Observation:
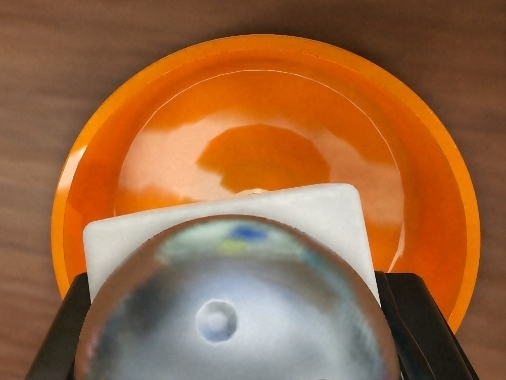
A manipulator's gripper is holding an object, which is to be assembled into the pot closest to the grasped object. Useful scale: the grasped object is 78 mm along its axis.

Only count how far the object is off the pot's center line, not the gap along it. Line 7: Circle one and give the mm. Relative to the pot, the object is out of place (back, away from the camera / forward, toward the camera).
Back, away from the camera, 0.7 mm
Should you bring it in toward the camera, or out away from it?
In toward the camera
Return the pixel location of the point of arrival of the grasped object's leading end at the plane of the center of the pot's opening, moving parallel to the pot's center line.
x=249, y=253
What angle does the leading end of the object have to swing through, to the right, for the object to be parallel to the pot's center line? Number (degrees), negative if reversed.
-0.5
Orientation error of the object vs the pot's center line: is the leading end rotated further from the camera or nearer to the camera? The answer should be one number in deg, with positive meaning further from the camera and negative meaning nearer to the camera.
19.5
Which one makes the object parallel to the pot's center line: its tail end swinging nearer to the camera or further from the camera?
Further
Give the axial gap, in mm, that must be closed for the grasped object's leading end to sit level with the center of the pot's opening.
18.8 mm
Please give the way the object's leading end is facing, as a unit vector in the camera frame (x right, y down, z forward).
[0.12, 0.13, 0.98]
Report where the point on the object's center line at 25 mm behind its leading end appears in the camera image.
x=246, y=309
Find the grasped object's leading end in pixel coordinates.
x=249, y=291
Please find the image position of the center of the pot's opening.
x=258, y=250
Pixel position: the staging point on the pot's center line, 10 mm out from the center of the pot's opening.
x=259, y=269
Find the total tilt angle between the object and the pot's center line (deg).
19.5 degrees
